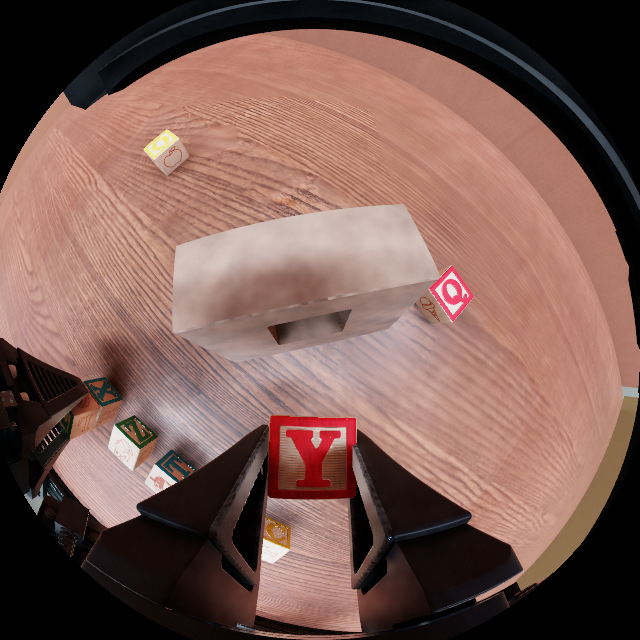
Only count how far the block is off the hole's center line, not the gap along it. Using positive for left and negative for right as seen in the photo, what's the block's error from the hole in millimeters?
+8 mm
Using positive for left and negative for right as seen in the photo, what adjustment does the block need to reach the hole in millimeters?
-8 mm
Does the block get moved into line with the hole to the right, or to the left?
right
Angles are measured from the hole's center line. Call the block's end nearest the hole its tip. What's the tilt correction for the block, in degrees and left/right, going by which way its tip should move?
14° left
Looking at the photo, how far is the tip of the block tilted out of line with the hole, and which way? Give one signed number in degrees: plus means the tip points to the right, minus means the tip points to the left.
14°
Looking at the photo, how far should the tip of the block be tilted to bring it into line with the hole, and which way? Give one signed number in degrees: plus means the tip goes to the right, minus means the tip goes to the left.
-14°
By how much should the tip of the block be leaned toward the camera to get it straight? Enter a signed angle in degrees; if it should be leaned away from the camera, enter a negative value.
8°
